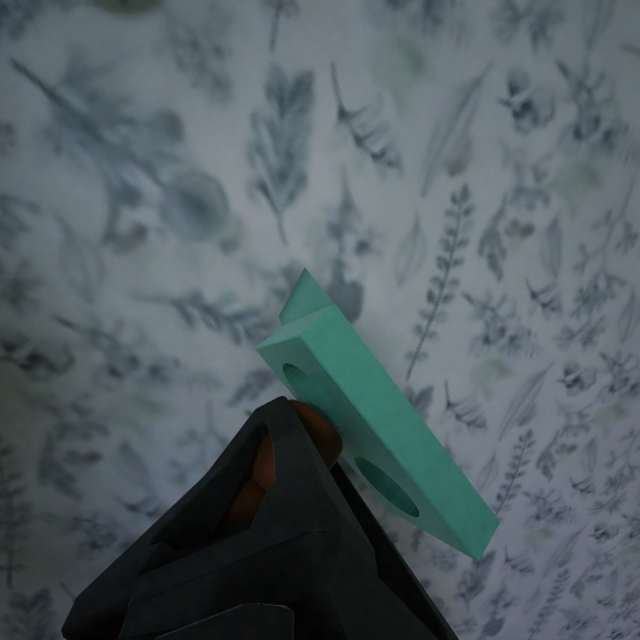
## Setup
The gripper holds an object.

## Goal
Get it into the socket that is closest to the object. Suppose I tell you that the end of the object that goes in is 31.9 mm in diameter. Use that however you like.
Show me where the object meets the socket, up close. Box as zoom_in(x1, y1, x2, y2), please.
zoom_in(160, 290, 420, 550)
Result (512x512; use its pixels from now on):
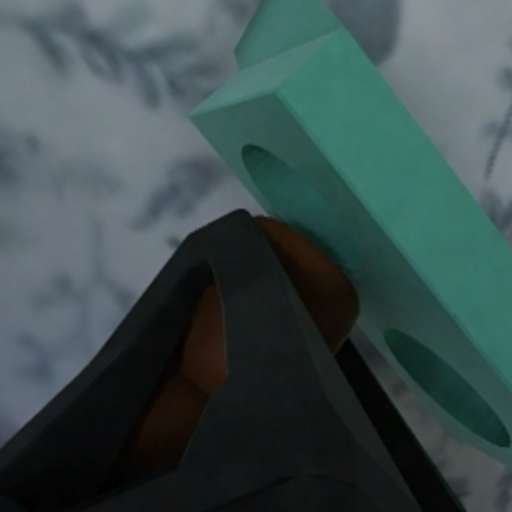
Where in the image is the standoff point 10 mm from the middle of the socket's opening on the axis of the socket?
(262,243)
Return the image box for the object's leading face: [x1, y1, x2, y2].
[249, 211, 363, 310]
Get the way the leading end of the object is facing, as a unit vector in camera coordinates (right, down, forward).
[0.60, -0.64, 0.48]
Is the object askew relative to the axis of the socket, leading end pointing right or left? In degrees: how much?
Left, 5 deg
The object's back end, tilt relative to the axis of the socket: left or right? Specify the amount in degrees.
Right, 5 deg
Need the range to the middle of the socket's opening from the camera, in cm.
14.0 cm
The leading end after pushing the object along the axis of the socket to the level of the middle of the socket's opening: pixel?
(317,248)
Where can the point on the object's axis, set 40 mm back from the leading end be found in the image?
(171,432)
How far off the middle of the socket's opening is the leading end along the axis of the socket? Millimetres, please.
3.8 mm
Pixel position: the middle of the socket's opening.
(298,207)
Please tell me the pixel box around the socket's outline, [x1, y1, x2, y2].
[241, 144, 361, 269]
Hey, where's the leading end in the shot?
(304,261)
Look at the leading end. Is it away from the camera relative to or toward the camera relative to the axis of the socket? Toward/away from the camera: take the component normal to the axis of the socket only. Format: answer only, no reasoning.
Away
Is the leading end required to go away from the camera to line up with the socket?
No
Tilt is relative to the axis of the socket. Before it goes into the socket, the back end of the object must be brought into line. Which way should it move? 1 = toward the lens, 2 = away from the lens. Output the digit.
2
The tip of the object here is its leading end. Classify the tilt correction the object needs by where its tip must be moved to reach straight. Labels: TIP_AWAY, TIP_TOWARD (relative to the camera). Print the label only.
TIP_TOWARD
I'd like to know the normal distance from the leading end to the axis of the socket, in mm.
15.1 mm
